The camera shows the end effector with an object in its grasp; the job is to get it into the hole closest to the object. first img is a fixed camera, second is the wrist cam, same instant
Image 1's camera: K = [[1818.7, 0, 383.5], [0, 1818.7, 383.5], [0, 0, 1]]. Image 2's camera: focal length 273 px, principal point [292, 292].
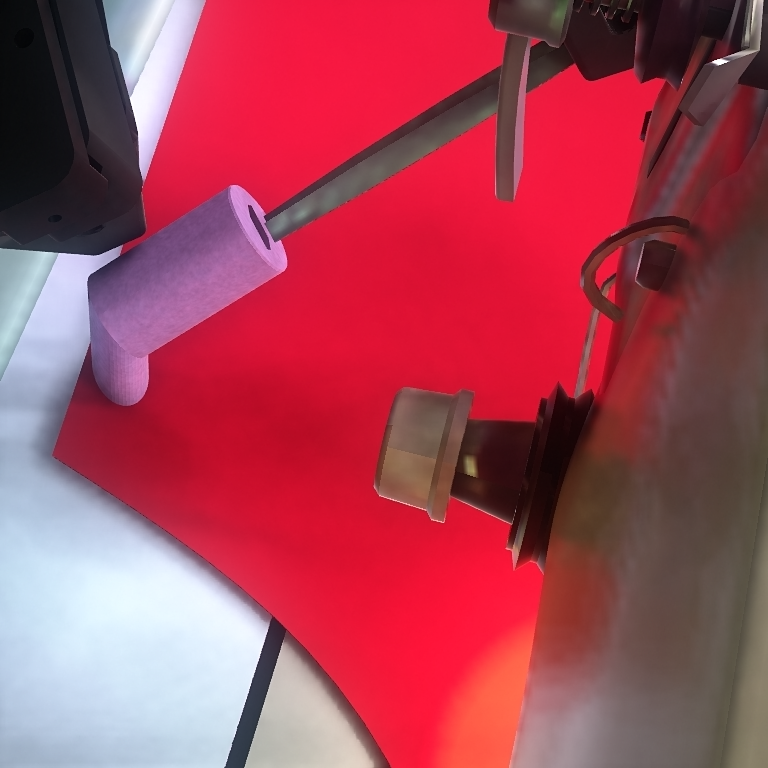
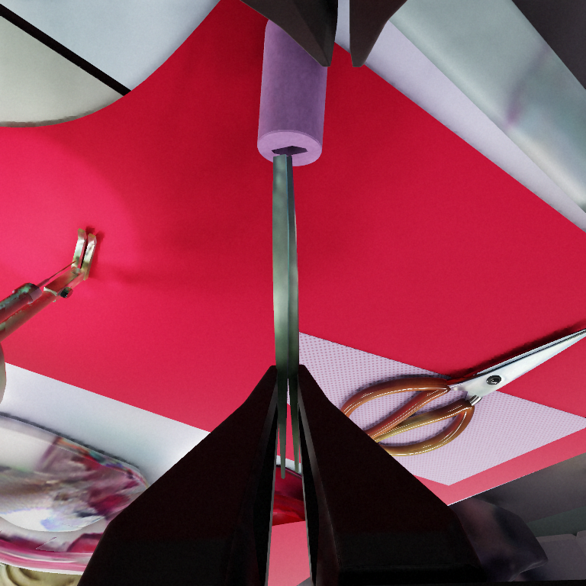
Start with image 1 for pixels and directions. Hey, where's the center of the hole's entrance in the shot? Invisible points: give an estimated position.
[259, 227]
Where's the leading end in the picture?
[268, 230]
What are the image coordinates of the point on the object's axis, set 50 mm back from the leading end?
[455, 115]
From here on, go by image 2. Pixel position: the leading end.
[282, 155]
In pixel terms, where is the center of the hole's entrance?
[289, 150]
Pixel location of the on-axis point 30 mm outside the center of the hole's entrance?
[283, 234]
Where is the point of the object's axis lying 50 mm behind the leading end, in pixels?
[285, 294]
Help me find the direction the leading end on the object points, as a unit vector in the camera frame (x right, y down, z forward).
[-0.02, -1.00, -0.10]
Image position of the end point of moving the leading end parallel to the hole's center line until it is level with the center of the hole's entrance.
[282, 150]
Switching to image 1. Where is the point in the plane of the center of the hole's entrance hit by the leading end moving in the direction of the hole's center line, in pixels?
[261, 234]
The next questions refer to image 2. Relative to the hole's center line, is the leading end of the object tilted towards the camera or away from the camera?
Towards
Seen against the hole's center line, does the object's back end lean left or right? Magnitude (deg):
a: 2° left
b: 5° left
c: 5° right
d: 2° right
c
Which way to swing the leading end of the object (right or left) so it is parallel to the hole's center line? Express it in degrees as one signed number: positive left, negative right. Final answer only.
-5
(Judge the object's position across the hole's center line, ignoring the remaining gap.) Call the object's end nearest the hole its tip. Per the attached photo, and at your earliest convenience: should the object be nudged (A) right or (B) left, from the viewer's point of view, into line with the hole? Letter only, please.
A
